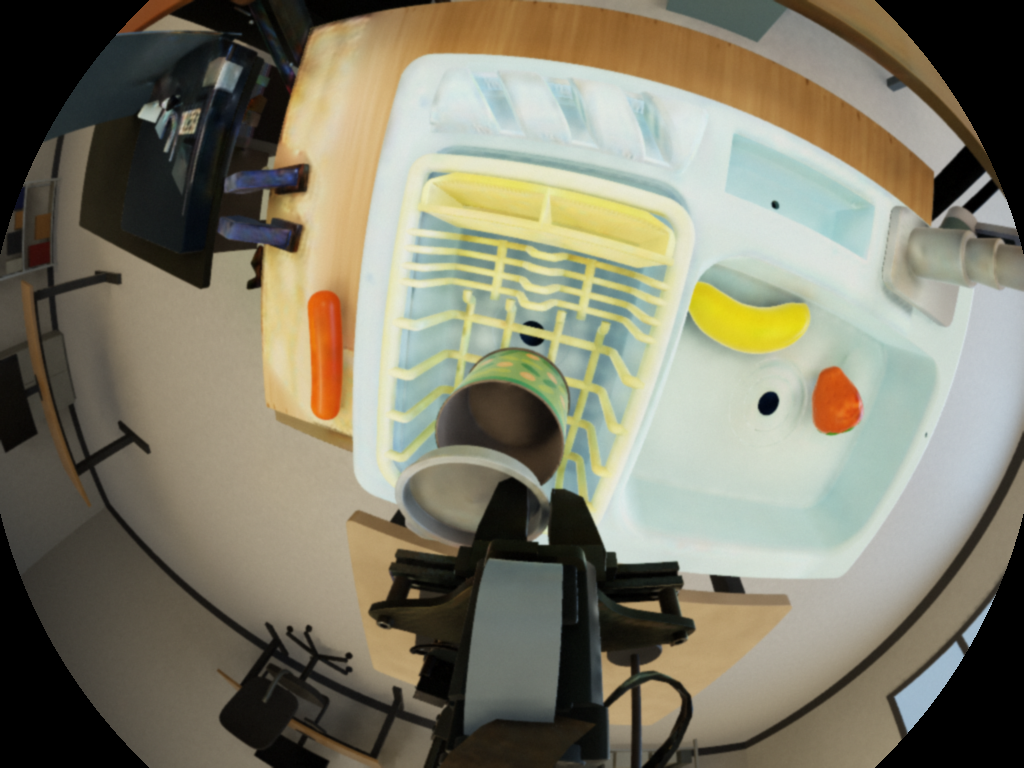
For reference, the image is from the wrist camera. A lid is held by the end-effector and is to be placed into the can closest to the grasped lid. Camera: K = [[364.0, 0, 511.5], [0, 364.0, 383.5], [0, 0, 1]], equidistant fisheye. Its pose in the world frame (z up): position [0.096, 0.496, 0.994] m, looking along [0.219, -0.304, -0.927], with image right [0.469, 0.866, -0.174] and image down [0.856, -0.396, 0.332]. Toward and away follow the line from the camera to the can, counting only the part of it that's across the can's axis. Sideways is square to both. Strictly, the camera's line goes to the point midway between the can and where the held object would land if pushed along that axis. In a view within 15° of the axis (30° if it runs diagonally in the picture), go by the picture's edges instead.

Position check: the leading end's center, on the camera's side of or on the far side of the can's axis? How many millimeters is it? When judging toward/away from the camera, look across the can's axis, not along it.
far side, 12.7 mm

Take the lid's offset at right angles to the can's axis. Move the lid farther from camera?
No

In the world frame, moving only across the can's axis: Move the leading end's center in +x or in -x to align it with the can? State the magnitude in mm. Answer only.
-x, 8.0 mm

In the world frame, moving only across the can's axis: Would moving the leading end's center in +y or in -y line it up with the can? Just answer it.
+y

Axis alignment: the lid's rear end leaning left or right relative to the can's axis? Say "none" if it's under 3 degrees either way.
right

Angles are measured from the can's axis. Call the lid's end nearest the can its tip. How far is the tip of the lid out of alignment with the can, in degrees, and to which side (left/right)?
10 degrees, left

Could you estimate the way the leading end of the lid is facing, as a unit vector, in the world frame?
[-0.25, 0.03, -0.97]

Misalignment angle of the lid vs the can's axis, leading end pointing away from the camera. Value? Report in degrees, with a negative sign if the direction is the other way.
-11

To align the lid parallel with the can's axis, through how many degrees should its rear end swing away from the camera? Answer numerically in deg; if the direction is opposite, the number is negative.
-11

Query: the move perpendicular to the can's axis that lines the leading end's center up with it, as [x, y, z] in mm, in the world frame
[-8.0, 9.8, 0.0]

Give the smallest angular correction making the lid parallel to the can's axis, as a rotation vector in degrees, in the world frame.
[-2, -14, 0]

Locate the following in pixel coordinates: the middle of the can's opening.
[497, 442]

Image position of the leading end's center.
[474, 493]

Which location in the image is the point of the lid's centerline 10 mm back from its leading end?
[470, 511]

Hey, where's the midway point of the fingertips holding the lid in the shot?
[539, 501]

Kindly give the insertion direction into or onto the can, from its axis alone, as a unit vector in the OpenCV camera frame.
[0.17, -0.33, 0.93]

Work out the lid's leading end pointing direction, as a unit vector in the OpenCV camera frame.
[0.08, -0.55, 0.83]

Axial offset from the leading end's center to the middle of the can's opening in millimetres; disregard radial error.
26.6 mm

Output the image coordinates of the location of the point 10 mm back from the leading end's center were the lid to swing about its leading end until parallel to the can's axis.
[468, 507]

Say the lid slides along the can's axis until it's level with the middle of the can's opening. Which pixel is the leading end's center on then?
[488, 462]
